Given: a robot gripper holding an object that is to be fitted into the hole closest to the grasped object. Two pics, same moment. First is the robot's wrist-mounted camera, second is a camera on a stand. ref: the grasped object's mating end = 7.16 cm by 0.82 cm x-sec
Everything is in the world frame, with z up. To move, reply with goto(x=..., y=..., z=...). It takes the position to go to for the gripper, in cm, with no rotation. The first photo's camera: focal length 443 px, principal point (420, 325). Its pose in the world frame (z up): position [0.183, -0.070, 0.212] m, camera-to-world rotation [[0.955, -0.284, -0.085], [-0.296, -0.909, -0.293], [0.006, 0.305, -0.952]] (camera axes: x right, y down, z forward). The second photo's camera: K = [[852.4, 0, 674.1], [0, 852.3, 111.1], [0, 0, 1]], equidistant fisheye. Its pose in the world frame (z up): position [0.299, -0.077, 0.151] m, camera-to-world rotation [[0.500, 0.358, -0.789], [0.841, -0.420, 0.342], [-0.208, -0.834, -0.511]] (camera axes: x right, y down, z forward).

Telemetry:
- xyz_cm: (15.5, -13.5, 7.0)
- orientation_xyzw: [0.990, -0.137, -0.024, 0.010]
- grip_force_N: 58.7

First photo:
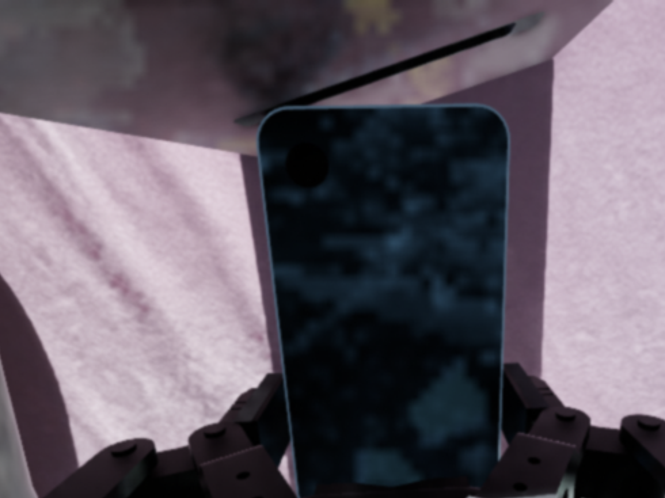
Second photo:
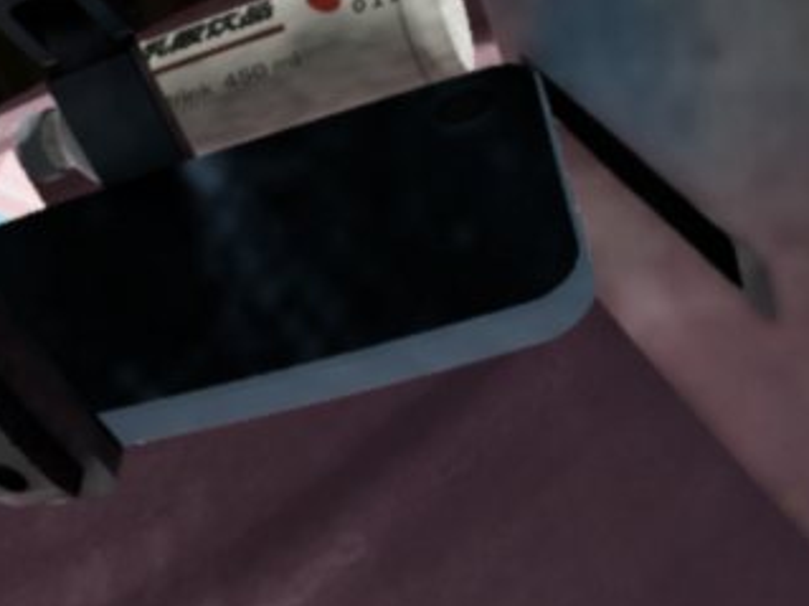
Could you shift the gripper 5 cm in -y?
goto(x=15.5, y=-18.5, z=7.0)
